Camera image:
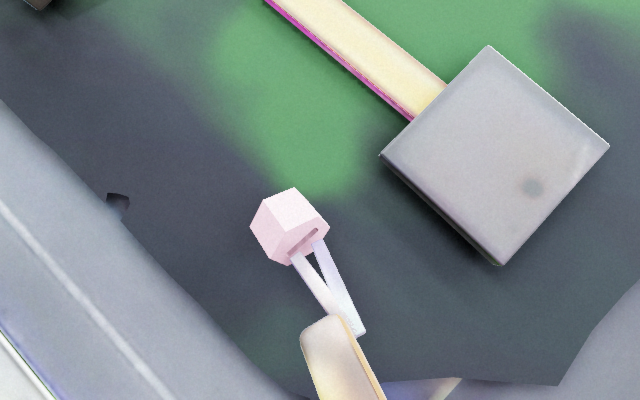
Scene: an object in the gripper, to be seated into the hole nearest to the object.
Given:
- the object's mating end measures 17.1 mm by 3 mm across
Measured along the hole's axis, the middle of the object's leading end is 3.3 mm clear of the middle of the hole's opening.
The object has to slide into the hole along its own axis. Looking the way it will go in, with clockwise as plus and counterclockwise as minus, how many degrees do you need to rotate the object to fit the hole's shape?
-11.5°

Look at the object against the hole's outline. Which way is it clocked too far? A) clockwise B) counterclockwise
A

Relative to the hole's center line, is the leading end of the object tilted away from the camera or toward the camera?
Away

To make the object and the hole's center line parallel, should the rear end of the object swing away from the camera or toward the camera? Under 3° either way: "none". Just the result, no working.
Away

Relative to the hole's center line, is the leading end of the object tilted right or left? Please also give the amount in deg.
Right, 8.4°

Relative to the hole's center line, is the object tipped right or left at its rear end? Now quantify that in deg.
Left, 8.4°

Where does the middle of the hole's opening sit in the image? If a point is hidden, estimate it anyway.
(301, 242)

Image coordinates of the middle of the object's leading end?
(305, 248)

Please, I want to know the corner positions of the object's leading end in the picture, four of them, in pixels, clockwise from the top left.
(287, 255), (321, 236), (323, 240), (290, 259)

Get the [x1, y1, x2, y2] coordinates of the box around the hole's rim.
[284, 226, 319, 257]

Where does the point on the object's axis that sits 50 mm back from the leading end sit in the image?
(363, 365)

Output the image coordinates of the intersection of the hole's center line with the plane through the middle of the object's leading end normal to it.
(305, 247)

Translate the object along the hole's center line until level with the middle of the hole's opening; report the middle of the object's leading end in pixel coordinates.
(302, 242)
